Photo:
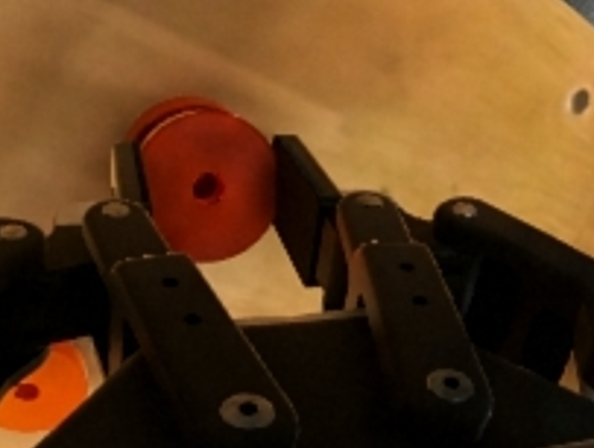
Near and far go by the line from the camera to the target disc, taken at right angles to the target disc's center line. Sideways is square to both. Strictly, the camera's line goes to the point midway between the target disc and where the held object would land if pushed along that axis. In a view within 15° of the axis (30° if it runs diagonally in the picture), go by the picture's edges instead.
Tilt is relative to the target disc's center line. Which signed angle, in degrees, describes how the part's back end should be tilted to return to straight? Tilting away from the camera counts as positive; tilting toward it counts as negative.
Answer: +19°

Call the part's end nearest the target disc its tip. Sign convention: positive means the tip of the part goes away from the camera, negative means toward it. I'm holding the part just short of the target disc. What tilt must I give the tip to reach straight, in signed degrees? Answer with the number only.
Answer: -19

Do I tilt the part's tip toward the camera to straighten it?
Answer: Yes.
